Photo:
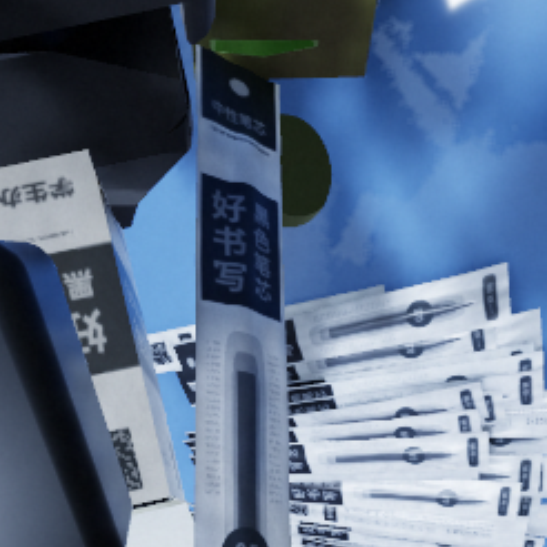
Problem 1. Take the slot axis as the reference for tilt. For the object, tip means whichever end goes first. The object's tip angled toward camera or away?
toward

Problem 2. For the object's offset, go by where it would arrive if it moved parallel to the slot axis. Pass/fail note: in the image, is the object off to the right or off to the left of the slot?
Off to the left

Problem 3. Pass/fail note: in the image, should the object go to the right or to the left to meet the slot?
To the right
